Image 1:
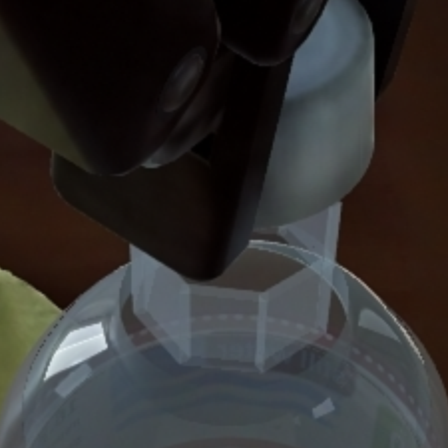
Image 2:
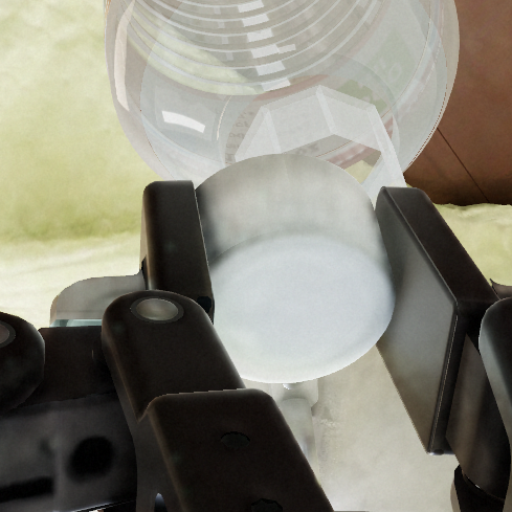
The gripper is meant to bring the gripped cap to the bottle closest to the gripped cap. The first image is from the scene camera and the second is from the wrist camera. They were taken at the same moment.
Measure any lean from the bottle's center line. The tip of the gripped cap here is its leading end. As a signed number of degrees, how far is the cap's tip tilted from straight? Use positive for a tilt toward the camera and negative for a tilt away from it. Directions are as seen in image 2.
+5°
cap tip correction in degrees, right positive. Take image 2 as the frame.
-2
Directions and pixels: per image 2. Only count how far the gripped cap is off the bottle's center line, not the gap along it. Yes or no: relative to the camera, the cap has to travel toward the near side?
Yes
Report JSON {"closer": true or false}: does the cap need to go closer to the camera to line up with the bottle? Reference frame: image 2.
{"closer": true}
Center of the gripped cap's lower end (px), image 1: (247, 141)
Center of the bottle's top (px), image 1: (238, 221)
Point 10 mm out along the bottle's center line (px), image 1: (240, 159)
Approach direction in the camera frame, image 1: [-0.14, 0.71, 0.69]
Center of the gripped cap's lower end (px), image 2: (273, 234)
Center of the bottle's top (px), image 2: (328, 197)
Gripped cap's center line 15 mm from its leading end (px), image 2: (288, 303)
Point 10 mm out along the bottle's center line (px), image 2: (340, 235)
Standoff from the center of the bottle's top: 3.9 mm
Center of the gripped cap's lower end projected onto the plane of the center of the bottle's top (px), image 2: (270, 220)
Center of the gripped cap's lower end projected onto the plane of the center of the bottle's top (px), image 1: (246, 165)
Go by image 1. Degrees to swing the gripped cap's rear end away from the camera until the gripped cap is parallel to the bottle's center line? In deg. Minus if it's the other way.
-2
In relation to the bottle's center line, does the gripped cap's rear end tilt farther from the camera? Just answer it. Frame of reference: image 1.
Yes
